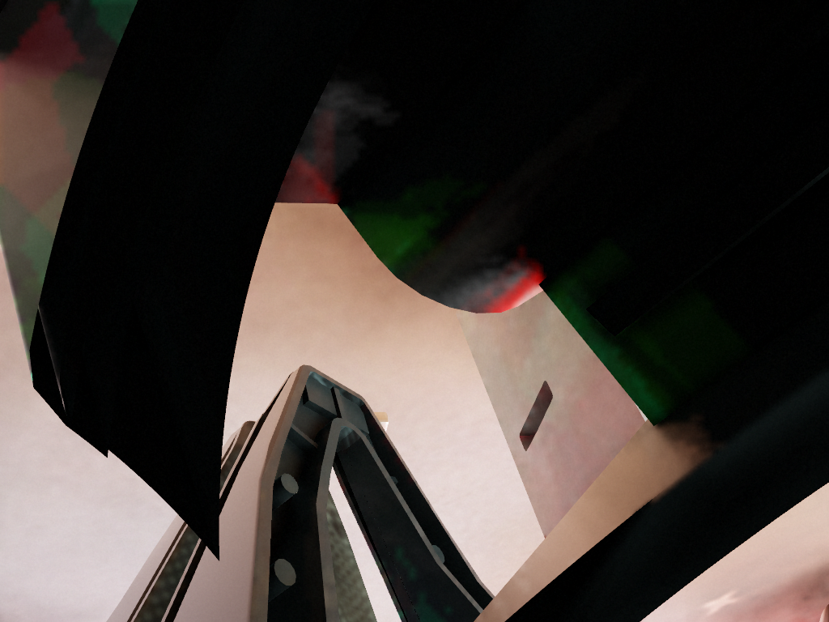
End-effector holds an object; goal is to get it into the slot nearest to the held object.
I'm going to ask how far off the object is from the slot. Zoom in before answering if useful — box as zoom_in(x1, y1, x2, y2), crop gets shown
zoom_in(350, 290, 620, 560)
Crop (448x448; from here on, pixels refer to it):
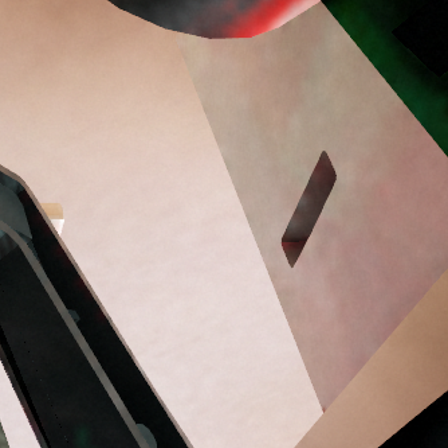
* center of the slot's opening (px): (307,211)
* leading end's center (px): (61,220)
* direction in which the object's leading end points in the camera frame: [0.96, 0.04, 0.27]
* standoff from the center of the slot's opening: 28 mm
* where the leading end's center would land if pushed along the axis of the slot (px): (310,206)
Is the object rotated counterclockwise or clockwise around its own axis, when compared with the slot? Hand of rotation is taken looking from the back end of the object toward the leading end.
counterclockwise
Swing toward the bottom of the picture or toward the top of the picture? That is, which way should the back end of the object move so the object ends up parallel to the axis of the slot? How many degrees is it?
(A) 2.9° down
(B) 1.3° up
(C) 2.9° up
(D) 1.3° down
A
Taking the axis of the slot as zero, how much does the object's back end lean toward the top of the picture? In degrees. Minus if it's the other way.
2.9
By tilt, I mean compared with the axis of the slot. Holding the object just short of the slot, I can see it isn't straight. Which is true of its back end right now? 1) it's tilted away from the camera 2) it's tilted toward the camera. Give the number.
1
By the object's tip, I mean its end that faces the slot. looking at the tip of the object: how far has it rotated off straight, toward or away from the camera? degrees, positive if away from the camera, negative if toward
-1.8°
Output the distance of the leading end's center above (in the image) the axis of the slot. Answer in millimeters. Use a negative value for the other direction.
1
